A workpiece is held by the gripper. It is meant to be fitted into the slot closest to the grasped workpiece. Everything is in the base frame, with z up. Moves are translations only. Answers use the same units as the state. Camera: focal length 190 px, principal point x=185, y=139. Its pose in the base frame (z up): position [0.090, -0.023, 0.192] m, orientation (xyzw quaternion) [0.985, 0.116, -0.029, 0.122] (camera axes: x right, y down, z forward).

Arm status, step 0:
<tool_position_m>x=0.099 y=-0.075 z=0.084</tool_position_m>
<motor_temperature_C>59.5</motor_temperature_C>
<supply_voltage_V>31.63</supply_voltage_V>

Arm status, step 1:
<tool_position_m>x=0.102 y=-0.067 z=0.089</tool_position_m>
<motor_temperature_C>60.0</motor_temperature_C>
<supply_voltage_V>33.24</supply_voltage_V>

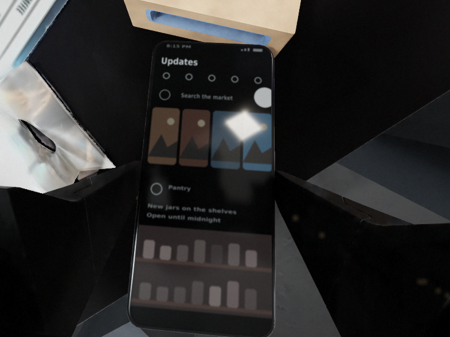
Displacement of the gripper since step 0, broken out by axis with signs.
x=0.003 y=0.008 z=0.005
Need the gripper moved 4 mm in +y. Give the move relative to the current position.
x=0.000 y=0.004 z=0.000
